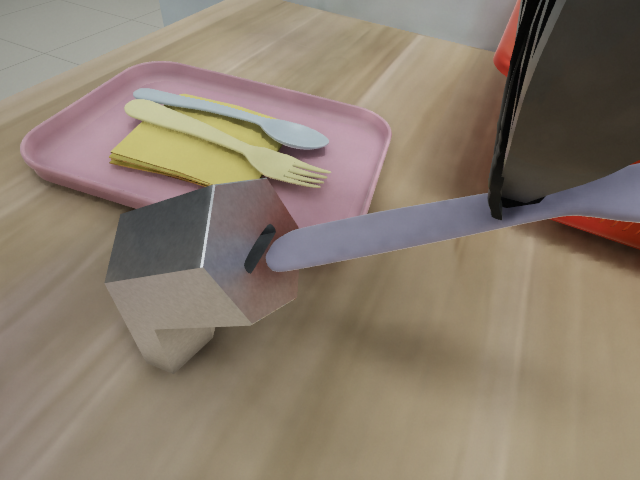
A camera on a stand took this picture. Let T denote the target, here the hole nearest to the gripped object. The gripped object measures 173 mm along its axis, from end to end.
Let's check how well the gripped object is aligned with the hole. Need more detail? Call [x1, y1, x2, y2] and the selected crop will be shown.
[160, 80, 480, 400]
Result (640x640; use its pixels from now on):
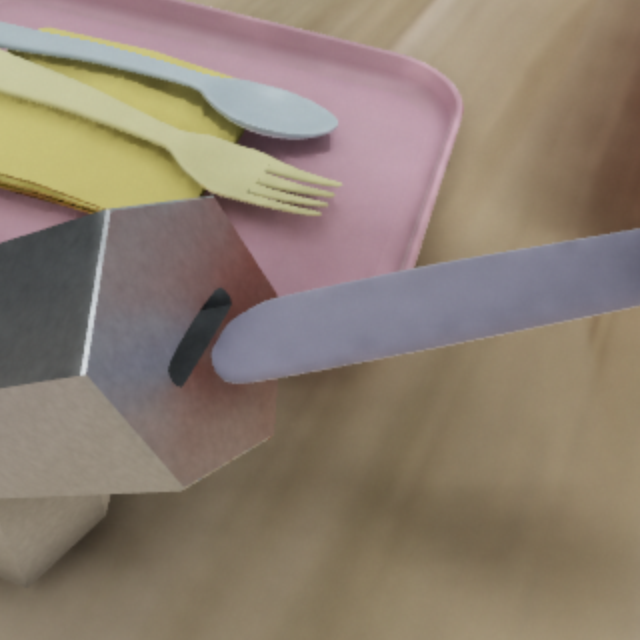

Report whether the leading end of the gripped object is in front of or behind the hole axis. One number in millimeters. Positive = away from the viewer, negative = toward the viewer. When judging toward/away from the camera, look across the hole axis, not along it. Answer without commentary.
1.3

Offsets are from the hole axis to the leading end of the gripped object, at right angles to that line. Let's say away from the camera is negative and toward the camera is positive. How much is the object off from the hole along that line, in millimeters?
-1.3 mm

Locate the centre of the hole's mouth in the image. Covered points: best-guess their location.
(200, 333)

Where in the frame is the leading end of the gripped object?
(220, 342)

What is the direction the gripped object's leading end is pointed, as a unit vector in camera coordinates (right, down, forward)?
[-0.83, 0.15, 0.54]

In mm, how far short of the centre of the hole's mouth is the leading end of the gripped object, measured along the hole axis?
2.9 mm

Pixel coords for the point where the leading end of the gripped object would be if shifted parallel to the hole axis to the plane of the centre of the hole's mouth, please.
(207, 344)
